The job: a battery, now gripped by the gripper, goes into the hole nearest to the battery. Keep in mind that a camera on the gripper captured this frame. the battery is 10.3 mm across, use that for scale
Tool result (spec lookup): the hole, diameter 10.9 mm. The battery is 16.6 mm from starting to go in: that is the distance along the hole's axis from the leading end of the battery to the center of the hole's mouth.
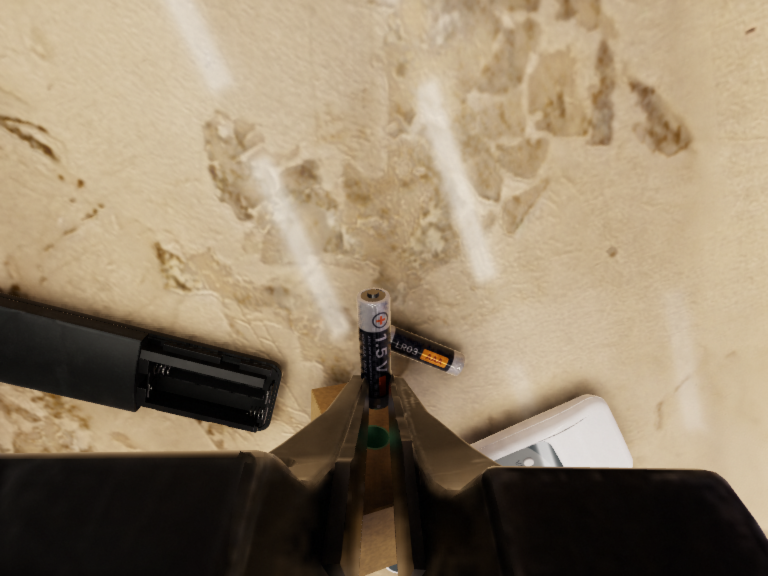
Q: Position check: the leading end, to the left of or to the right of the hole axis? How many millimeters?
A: 0 mm
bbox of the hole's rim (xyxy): [359, 426, 388, 448]
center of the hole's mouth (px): (373, 436)
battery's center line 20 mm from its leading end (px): (375, 355)
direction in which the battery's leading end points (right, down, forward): [0.02, 0.87, 0.50]
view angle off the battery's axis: 45.1 degrees
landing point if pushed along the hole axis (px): (373, 435)
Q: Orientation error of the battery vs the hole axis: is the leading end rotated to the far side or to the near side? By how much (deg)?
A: 7.3 degrees to the far side
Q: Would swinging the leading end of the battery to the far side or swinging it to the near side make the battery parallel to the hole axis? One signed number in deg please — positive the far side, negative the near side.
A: -7.3
